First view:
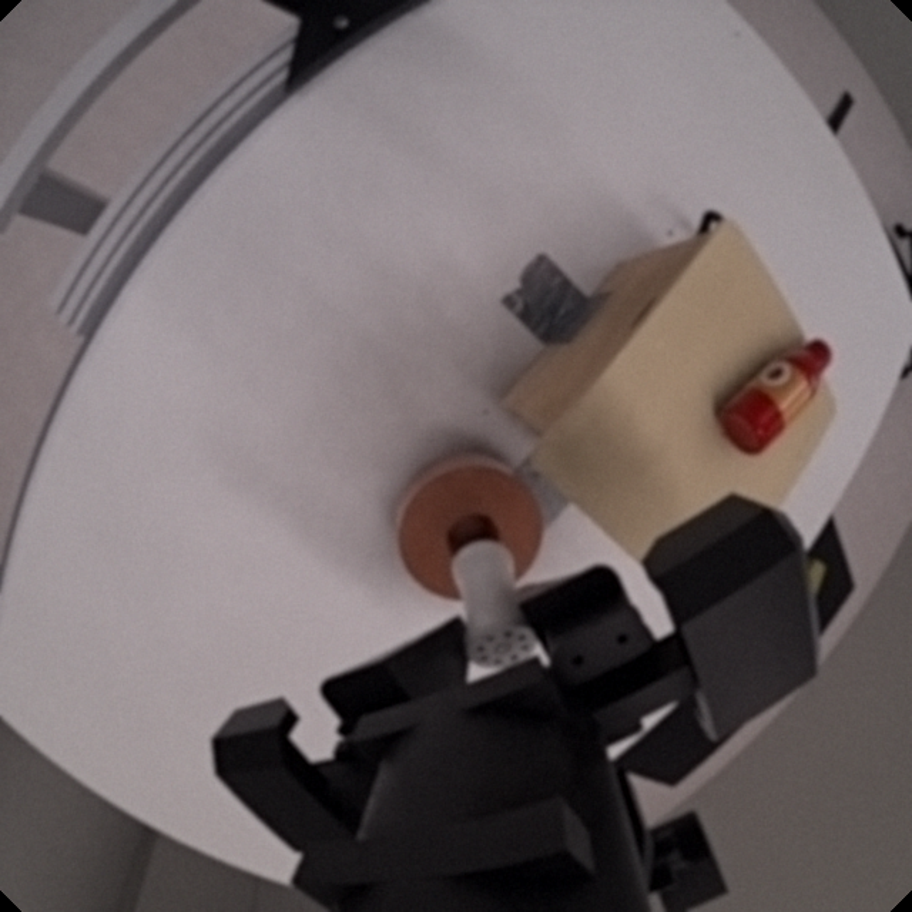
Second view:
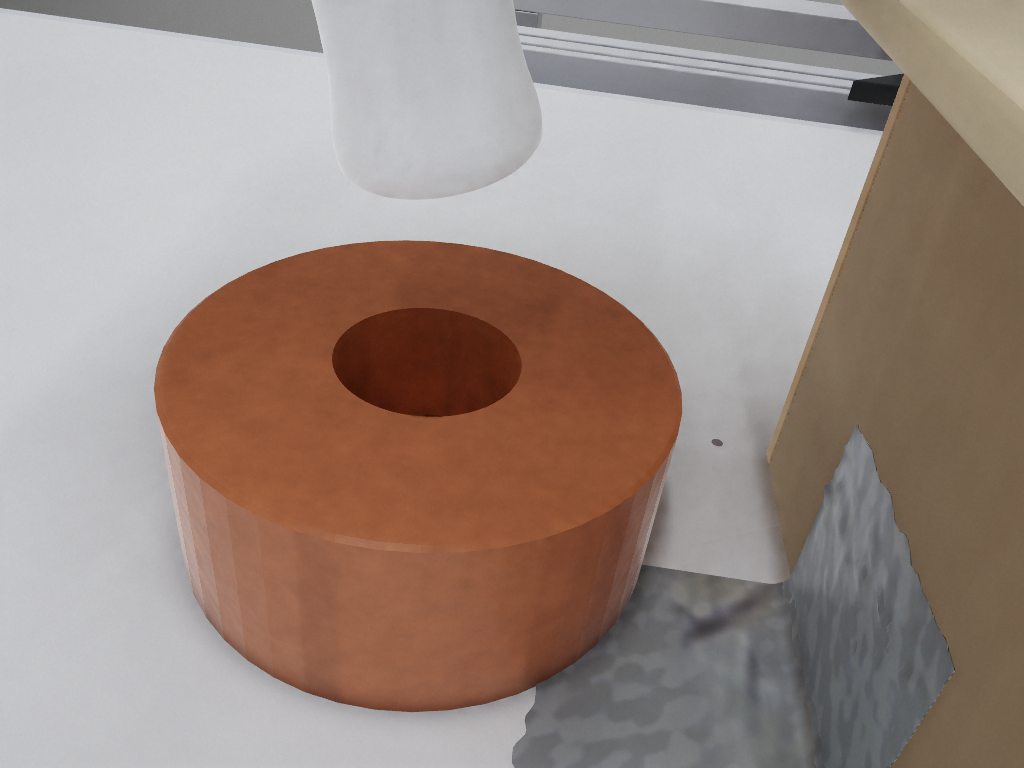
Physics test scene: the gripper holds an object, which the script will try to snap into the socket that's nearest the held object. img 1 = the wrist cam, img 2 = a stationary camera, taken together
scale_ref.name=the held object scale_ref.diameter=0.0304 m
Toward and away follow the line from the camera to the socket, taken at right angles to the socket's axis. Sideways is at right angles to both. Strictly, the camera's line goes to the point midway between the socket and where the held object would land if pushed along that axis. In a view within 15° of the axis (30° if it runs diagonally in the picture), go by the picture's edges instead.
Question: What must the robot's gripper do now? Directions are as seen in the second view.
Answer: Tilt the object's rear end 13° to the right and 6° away from the viewer, pivoting on its leading end. Shift the object 3.0 mm toward the viewer. Then slide it straight in.
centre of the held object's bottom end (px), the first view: (482, 563)
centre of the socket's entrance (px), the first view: (473, 538)
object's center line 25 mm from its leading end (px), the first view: (490, 598)
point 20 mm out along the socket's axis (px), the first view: (480, 553)
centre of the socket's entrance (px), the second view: (428, 357)
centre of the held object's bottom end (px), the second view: (441, 150)
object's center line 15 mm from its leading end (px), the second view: (422, 49)
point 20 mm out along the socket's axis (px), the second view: (433, 252)
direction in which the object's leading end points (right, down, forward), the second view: [0.12, 0.73, 0.67]
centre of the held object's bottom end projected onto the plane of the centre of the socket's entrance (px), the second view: (431, 347)
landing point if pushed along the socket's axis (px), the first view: (469, 535)
